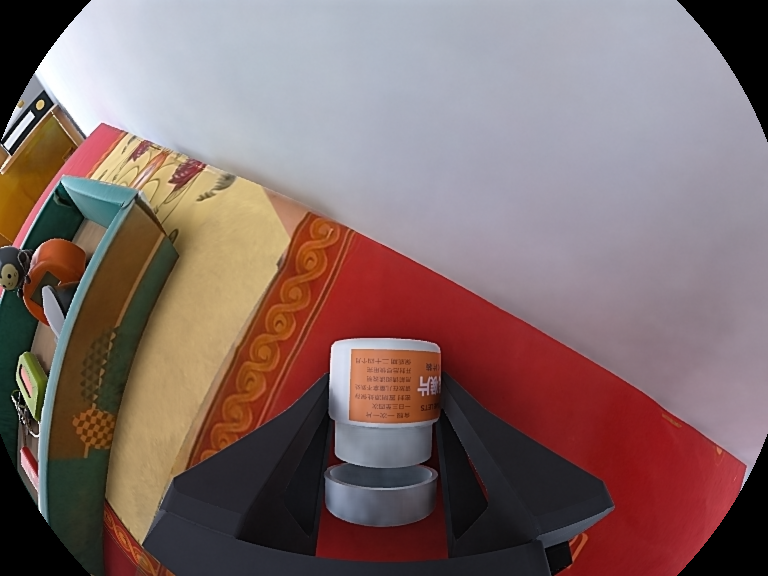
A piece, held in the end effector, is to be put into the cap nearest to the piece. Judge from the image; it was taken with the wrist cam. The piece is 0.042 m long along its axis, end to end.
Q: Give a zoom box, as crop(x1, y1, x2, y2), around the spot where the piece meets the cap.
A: crop(260, 290, 480, 510)
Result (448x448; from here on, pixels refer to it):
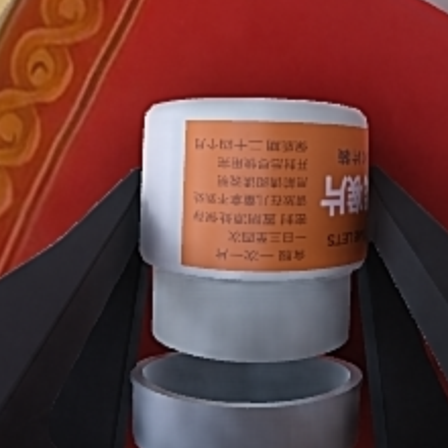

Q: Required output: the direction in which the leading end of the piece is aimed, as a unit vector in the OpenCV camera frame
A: [-0.03, 0.95, -0.30]

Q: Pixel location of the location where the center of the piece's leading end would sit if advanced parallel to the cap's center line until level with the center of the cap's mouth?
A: (249, 371)

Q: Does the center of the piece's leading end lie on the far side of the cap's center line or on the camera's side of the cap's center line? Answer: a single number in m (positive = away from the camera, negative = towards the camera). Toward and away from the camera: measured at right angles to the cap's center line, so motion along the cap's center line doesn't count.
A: 0.0005

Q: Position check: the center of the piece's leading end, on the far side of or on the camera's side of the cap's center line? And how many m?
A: 0.0005 m to the far side

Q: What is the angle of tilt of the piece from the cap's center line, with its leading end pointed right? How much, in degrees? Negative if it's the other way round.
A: -1

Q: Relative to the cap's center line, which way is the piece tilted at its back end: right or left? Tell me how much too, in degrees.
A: 1° right

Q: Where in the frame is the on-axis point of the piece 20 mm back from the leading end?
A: (253, 228)

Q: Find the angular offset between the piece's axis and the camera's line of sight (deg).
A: 74

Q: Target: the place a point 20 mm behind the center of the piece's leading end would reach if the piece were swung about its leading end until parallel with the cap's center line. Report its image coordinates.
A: (252, 228)

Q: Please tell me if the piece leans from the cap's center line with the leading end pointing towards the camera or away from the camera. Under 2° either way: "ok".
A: Away

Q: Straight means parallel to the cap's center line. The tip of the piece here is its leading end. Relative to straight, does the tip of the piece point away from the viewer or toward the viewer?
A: away

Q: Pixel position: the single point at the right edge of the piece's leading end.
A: (347, 331)
